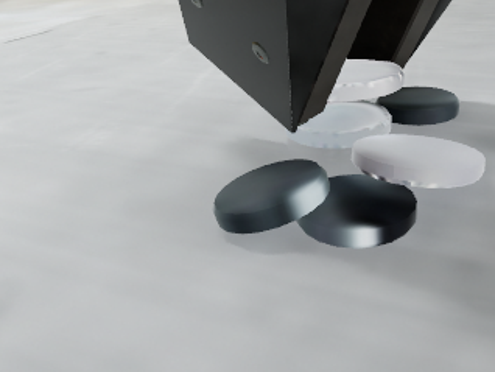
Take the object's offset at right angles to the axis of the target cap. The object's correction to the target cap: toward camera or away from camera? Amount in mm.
Away from camera, 3.0 mm.
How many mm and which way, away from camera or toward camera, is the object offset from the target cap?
3.0 mm toward the camera.
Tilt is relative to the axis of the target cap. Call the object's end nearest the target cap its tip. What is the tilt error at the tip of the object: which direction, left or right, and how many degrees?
Right, 2°
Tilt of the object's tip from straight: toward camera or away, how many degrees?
Toward, 3°
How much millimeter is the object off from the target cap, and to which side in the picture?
2.0 mm to the right
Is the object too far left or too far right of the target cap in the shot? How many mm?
Right, 2.0 mm
